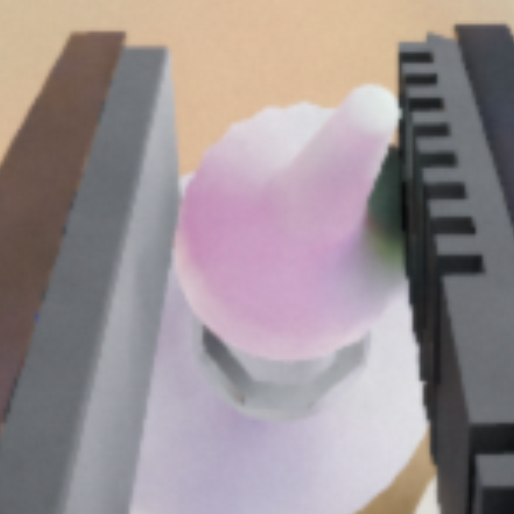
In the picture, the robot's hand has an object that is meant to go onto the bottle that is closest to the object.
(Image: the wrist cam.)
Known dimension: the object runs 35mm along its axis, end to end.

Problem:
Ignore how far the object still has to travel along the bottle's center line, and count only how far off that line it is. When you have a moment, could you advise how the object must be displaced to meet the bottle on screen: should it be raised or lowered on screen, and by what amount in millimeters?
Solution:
Lowered, 4.9 mm

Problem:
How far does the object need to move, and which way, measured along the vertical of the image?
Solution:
4.9 mm toward the bottom

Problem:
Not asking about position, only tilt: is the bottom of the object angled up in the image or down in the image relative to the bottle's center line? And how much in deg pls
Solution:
Down, 0.3 degrees
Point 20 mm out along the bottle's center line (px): (312, 272)
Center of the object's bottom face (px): (285, 249)

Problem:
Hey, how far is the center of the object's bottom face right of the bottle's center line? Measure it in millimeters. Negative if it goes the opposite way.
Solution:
-0.1
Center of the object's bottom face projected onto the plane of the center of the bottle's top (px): (283, 255)
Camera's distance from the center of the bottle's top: 10.6 cm

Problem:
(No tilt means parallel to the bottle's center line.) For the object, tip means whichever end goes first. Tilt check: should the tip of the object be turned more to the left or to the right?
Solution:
right

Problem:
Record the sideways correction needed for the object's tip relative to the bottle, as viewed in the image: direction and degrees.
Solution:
Right, 1.5°
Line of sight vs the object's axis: 13.2 degrees
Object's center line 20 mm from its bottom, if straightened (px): (313, 183)
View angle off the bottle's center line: 9.7 degrees
